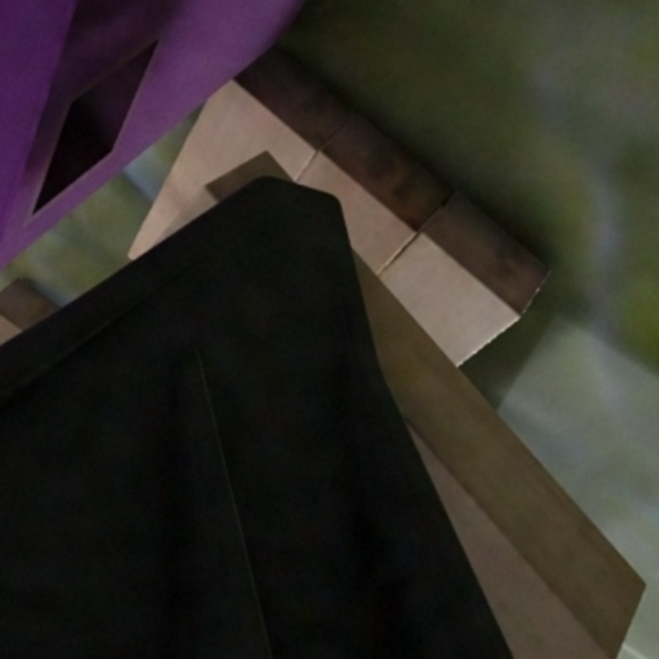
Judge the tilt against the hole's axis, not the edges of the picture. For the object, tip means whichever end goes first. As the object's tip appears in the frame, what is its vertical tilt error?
Tip tilted up
